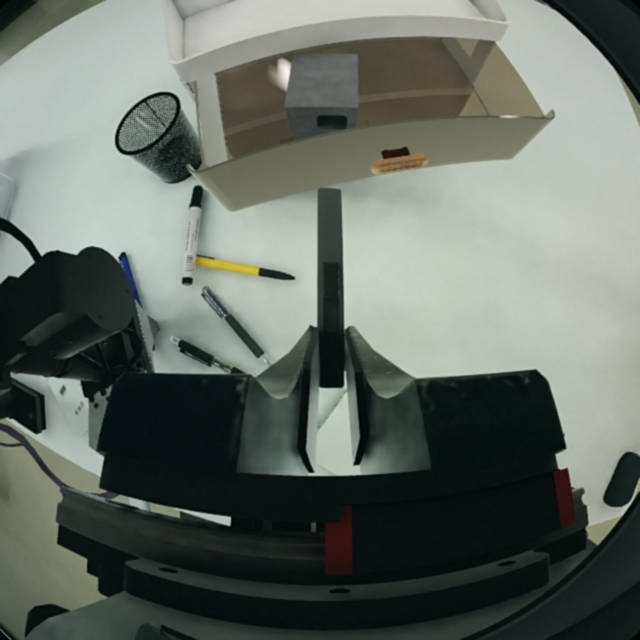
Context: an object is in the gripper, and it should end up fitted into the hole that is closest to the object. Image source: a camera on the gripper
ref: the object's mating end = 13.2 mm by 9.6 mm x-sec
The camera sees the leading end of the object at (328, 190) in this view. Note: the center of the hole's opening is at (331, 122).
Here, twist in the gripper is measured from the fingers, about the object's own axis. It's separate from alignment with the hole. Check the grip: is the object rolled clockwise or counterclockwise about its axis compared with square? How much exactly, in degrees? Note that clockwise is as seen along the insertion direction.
5 degrees clockwise

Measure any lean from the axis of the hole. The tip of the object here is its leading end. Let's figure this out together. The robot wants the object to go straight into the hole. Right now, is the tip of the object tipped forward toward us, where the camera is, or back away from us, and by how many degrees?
Back away from us, 5 degrees.

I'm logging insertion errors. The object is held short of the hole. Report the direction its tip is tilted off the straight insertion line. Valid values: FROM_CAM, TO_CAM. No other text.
FROM_CAM

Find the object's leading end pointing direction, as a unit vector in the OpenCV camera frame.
[0.00, -0.99, 0.11]

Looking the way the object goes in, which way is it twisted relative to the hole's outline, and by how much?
Clockwise, 7°

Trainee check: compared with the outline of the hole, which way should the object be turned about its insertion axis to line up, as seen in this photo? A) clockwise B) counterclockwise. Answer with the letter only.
B

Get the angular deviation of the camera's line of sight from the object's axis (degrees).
59

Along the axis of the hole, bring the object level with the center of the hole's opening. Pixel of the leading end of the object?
(331, 131)

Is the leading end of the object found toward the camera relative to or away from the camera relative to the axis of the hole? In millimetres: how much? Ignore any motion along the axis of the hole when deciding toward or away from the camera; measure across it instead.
10 mm away

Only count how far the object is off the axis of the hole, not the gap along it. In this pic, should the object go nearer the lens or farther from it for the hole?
Nearer

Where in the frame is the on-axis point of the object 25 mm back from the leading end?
(329, 231)

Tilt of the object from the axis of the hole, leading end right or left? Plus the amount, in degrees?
3 degrees left

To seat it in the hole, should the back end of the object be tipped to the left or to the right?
left

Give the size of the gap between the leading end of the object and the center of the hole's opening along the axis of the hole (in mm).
42

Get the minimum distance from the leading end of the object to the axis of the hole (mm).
10
